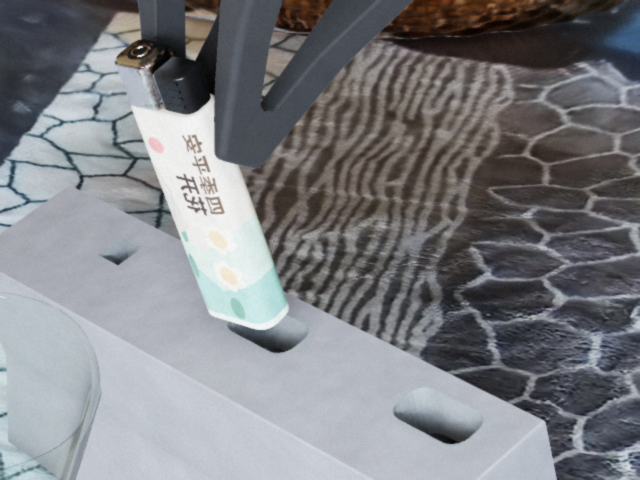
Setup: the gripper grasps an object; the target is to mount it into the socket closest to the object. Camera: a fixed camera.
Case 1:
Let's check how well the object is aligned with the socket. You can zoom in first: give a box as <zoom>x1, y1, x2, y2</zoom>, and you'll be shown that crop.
<zoom>0, 50, 390, 440</zoom>
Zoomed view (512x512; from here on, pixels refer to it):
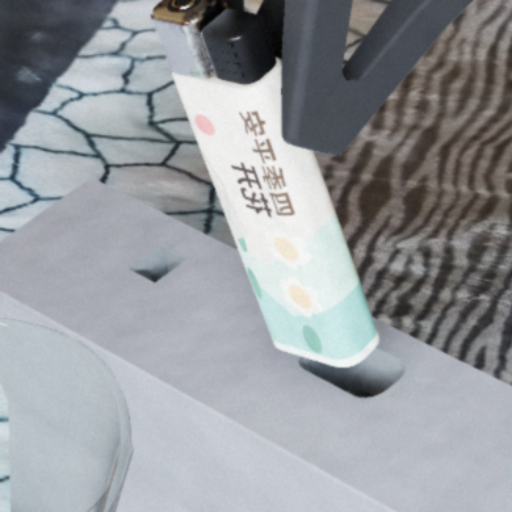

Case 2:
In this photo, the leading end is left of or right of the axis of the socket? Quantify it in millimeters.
3.4 mm left

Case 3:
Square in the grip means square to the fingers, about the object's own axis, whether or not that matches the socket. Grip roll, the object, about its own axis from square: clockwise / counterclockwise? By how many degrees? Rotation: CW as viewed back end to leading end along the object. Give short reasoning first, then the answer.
Across its leading end, its midline runs from x=308, y=361 to x=346, y=324
Square in the fingers, that would run from x=306, y=360 to x=348, y=325
So it's rolled about 7° counterclockwise
Final answer: 7° counterclockwise

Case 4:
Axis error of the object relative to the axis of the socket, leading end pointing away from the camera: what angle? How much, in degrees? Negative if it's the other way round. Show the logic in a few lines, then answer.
If it were straight, the object would be seen about 52° from end-on
It's seen about 55° from end-on
Its back end leans 55 - 52 = 3° away from the camera, so its leading end points toward the camera
Final answer: -3

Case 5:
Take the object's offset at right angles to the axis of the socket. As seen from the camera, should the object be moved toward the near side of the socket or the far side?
far

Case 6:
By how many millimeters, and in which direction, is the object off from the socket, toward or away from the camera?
4.4 mm toward the camera

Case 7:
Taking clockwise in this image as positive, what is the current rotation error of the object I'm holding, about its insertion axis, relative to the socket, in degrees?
-7°

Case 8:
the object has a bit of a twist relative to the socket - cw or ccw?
ccw

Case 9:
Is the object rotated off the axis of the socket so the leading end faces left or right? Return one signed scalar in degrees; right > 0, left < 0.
3

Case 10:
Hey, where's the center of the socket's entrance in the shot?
x=351, y=364

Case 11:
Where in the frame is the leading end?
x=327, y=342

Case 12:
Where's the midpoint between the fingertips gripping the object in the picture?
x=267, y=132

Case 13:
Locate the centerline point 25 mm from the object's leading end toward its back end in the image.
x=291, y=244

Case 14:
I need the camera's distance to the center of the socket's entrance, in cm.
59.1 cm

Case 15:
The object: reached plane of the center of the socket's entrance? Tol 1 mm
No

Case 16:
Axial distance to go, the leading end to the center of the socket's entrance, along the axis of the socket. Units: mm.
10.4 mm

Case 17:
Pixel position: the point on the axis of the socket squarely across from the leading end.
x=340, y=325

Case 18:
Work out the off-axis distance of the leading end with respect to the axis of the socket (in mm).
5.6
